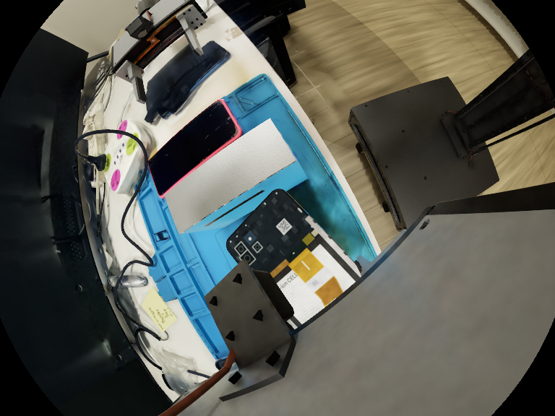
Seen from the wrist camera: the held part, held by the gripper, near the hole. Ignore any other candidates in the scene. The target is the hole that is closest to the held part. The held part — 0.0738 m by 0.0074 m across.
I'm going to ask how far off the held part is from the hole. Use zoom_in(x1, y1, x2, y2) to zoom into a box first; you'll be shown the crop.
zoom_in(150, 110, 370, 330)
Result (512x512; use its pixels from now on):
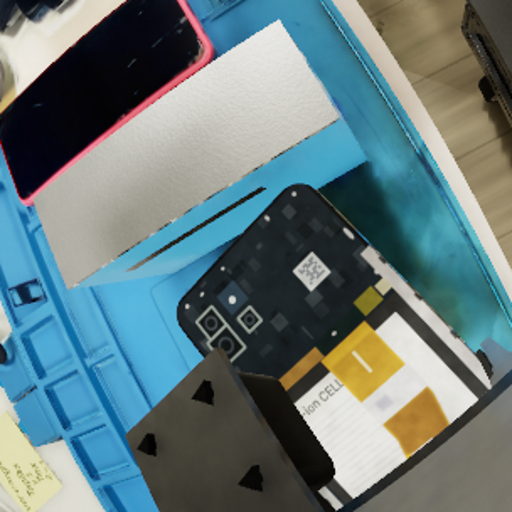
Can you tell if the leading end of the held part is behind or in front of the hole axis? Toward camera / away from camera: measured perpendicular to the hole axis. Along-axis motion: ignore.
In front
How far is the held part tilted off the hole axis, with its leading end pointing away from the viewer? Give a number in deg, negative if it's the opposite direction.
14
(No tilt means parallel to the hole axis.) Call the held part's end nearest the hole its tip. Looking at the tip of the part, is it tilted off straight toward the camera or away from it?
Away
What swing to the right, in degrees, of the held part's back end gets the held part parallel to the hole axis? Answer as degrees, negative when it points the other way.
-12
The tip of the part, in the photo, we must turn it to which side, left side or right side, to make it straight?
right
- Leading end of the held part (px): [233, 246]
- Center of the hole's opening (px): [191, 231]
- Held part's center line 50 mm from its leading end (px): [322, 348]
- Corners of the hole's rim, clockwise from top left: [123, 271], [261, 186], [267, 188], [133, 270]
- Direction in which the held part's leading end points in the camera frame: [-0.65, -0.69, 0.31]
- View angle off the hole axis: 78°
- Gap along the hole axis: 18 mm
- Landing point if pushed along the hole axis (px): [212, 206]
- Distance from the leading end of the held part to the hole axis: 27 mm
